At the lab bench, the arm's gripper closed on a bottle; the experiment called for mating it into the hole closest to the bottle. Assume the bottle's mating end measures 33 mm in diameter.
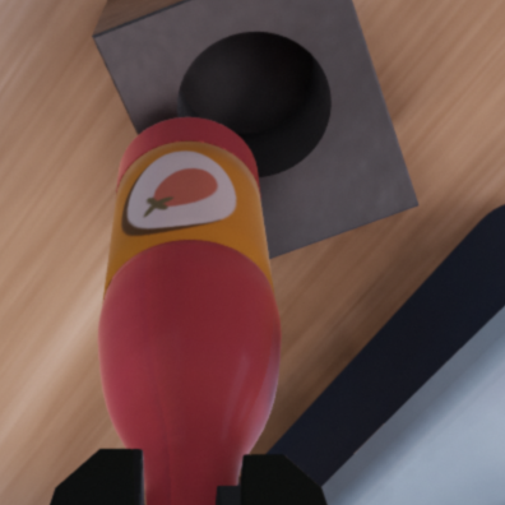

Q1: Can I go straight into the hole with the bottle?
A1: Not yet. Swing the bottle's rear end 8 degrees to the near side, pivoting on its leading end. Move the bottle 17 mm right and 14 mm to the near side. Then guide it straight in.
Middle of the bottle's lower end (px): (188,174)
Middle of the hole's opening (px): (254,107)
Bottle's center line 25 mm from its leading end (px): (188,238)
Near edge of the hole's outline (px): (247,32)
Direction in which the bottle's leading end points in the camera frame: [-0.06, -0.50, 0.86]
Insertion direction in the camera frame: [-0.06, -0.37, 0.93]
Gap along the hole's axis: 4 mm
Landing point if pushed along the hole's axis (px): (188,167)
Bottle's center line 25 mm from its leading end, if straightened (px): (188,223)
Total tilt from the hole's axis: 8 degrees
